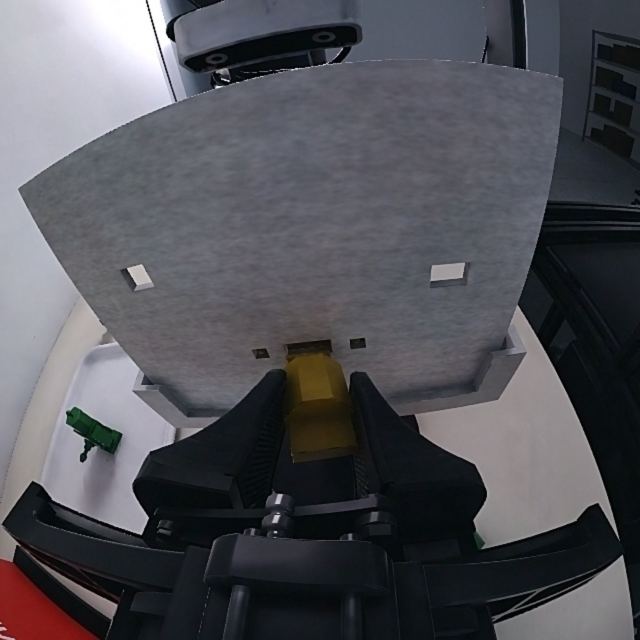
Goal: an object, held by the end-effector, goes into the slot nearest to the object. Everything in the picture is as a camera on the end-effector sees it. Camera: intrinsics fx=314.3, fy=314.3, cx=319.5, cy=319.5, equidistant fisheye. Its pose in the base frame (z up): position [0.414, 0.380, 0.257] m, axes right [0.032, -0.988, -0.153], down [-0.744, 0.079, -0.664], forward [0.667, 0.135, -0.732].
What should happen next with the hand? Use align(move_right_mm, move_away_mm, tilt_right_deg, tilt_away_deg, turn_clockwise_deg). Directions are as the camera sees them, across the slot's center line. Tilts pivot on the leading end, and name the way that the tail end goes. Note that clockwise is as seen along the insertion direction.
align(0.0, -0.1, -7, 14, -7)
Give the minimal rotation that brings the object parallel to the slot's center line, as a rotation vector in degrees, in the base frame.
[0, -12, -9]
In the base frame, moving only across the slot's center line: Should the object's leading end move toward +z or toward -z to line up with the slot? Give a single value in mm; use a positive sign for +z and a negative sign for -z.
0.1
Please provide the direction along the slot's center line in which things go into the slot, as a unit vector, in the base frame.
[1.00, 0.05, -0.04]
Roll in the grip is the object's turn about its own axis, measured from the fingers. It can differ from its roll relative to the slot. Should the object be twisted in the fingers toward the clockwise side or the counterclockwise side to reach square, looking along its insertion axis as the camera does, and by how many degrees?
the clockwise side, 3.7 degrees
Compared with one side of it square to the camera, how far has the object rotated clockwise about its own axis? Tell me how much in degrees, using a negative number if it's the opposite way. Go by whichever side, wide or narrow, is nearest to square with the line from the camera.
3.5
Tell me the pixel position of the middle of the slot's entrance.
[308, 349]
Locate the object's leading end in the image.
[307, 357]
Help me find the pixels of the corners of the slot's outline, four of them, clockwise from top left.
[283, 345], [330, 340], [332, 352], [287, 357]
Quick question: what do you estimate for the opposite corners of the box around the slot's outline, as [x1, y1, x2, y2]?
[283, 340, 332, 357]
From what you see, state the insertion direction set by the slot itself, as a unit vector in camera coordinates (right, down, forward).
[-0.01, -0.71, 0.70]
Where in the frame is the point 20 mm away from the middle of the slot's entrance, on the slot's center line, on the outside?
[307, 385]
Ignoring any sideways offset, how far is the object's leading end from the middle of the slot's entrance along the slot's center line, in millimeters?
4.7 mm
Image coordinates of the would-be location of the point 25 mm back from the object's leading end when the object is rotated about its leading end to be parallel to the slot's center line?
[307, 405]
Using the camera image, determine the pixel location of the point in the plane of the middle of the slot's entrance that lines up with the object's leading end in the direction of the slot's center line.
[308, 349]
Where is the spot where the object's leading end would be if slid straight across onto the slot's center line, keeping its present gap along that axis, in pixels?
[308, 357]
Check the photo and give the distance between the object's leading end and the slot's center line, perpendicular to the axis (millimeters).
0.1
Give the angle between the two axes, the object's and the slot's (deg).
15.2
